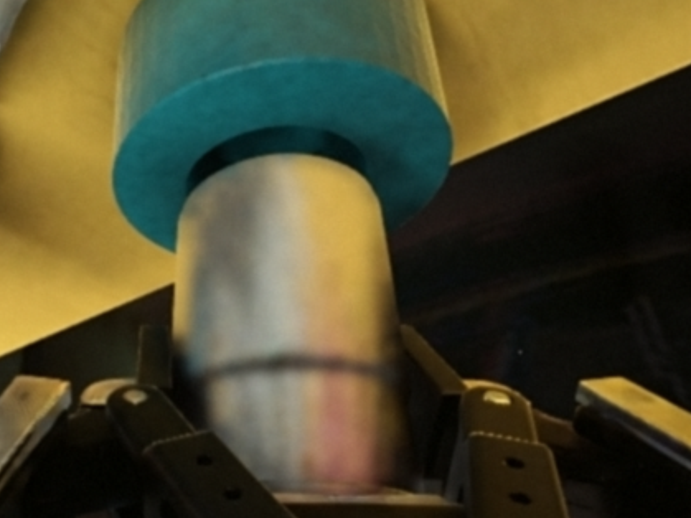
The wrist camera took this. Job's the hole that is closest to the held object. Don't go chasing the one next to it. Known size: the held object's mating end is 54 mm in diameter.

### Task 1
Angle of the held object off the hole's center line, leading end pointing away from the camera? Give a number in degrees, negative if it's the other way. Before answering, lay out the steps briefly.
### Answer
If it were straight, the held object would be seen about 56° from end-on
It's seen about 53° from end-on
Its rear end leans 56 - 53 = 3° nearer to the camera, so its leading end points further from the camera
So: 3

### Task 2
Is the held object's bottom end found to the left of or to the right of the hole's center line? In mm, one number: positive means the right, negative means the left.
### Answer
-0.2

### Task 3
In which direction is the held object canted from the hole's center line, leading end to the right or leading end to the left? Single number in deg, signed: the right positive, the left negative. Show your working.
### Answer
Leading end at [275, 211]
50 mm back along its center line: [284, 380]
If it were straight, that would be at [287, 384]
The difference has a component of 2.1 px to the left
At about 4.24 px/mm, that's 2.1 / 4.24 = 0.5 mm
Its rear end leans asin(0.5 / 50) = 1° that way, so its leading end points to the right
So: 1

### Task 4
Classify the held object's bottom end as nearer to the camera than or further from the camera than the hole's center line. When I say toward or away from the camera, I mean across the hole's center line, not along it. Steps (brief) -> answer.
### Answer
Leading end at [275, 211], hole at [274, 188]
Gap along the axis ≈ 18.1 mm
Pushed straight in, it lands at [271, 159]
Its miss has a component of 29.4 px nearer to the camera
Scale that way ≈ 2.1 px/mm
Offset = 29.4 / 2.1 = 14.0 mm
So: nearer

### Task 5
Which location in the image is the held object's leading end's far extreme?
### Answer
[278, 260]

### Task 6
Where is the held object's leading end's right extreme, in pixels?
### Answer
[368, 202]
